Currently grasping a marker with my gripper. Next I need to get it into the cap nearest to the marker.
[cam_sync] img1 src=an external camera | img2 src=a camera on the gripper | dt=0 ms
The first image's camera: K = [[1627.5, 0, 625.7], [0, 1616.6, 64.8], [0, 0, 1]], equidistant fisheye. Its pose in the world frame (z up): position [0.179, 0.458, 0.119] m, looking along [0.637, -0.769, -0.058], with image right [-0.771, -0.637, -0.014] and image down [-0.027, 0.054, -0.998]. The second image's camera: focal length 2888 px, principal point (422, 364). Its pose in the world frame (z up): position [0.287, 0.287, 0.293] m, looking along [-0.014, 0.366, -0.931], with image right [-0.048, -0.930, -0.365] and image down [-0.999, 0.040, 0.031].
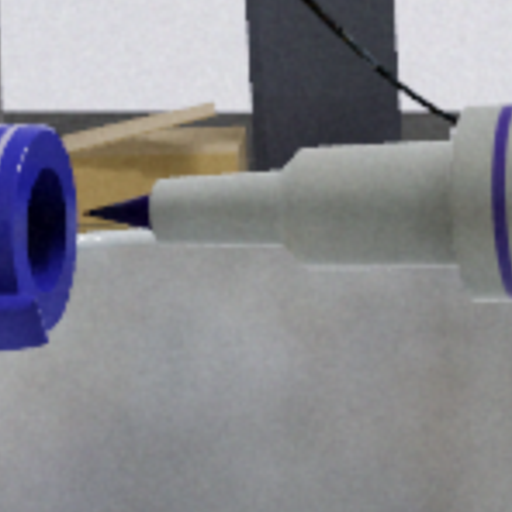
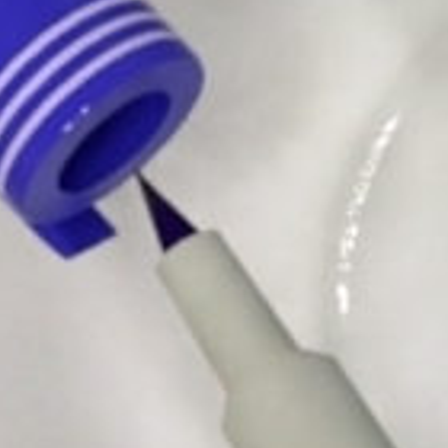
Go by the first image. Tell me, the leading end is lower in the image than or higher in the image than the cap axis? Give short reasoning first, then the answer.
Leading end at (78, 213), cap at (47, 230)
Gap along the axis ≈ 2.8 mm
Pushed straight in, it lands at (47, 212)
Its miss has a component of 17.7 px toward the top of the picture
Scale that way ≈ 11.51 px/mm
Offset = 17.7 / 11.51 = 1.5 mm
Answer: Higher

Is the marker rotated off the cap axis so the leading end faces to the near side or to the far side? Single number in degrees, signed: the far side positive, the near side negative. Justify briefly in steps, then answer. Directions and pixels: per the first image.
If it were straight, the marker would be seen about 72° from end-on
It's seen about 64° from end-on
Its back end leans 72 - 64 = 8° to the near side, so its leading end points to the far side
Answer: 8

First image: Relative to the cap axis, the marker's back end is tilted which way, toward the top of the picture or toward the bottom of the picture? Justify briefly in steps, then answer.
Leading end at (78, 213)
30 mm back along its center line: (412, 205)
If it were straight, that would be at (422, 219)
The difference has a component of 13.7 px toward the top of the picture
At about 12.07 px/mm, that's 13.7 / 12.07 = 1.1 mm
Its back end leans asin(1.1 / 30) = 2° that way, so its leading end points toward the bottom of the picture
Answer: Up

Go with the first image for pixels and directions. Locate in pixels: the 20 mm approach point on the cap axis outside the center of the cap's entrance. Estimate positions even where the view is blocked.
(271, 235)

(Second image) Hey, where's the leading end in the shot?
(132, 165)

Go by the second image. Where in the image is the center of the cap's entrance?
(114, 142)

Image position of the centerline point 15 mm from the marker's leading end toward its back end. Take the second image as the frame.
(236, 328)

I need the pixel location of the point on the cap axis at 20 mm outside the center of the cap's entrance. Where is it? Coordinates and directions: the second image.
(285, 333)

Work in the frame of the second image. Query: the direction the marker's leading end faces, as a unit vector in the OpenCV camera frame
[-0.54, -0.81, 0.22]

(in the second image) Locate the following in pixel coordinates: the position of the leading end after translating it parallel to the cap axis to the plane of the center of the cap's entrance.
(108, 138)

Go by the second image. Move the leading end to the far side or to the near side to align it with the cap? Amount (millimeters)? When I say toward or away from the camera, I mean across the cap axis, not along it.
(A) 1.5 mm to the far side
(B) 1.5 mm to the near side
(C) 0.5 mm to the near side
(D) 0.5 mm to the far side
A

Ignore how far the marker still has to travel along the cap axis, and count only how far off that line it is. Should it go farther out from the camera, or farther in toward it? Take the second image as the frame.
Farther out from the camera, 1.5 mm.
